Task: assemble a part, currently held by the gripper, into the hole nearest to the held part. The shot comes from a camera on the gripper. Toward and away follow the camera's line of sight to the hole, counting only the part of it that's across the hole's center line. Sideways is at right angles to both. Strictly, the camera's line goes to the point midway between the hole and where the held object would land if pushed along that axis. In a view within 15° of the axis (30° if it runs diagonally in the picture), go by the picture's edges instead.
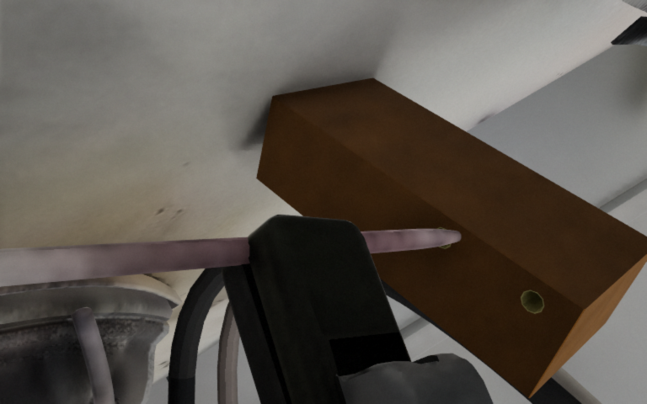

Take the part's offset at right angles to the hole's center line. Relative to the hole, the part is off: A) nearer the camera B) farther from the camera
A
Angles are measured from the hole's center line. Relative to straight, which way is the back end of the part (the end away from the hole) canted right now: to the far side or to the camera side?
Camera side
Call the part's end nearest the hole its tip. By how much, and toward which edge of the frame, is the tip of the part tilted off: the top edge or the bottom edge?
13° toward the bottom edge
